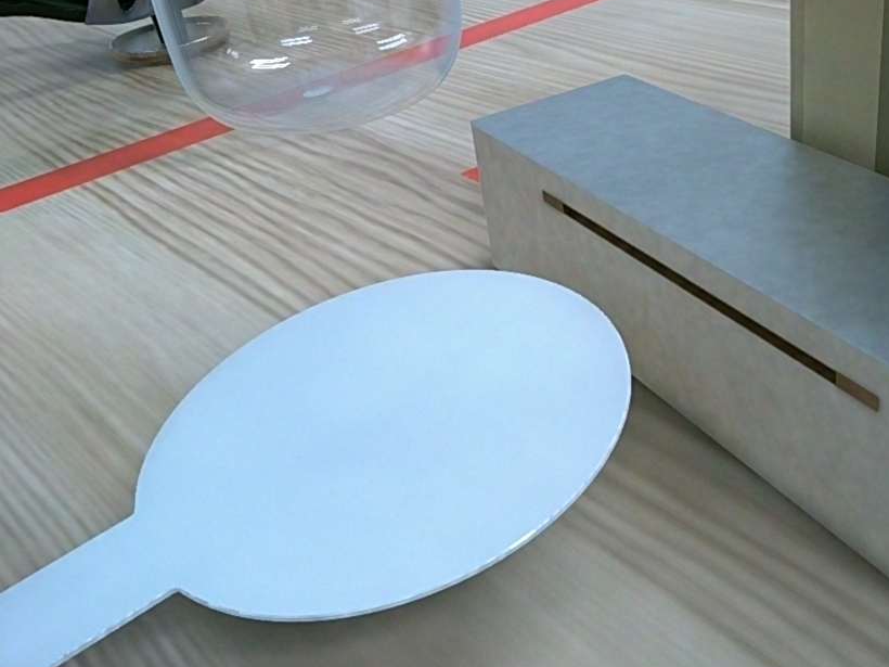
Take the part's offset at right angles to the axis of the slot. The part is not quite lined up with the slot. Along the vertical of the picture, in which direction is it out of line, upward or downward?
Upward
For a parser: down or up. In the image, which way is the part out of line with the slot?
up
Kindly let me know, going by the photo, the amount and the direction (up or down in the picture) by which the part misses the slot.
Up, 3 mm
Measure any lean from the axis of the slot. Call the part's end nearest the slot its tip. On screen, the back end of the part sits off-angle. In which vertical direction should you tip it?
Up
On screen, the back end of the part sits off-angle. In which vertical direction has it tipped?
Down
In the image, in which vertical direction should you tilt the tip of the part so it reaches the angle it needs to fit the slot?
Down
